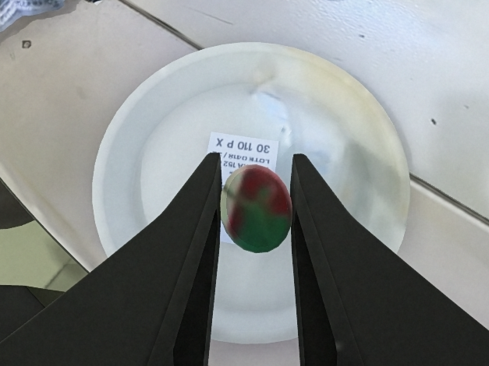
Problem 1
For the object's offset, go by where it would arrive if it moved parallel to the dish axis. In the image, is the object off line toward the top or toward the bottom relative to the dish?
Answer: Toward the bottom

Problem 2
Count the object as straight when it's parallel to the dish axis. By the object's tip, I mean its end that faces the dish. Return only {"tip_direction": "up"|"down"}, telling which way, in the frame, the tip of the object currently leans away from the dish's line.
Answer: {"tip_direction": "up"}

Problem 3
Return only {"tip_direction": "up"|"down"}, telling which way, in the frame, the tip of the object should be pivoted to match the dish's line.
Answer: {"tip_direction": "down"}

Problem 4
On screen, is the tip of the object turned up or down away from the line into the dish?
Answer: up

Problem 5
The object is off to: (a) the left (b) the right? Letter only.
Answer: b

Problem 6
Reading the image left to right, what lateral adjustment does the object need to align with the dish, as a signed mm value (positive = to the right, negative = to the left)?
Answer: -1.1 mm

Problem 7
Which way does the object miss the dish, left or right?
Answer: right
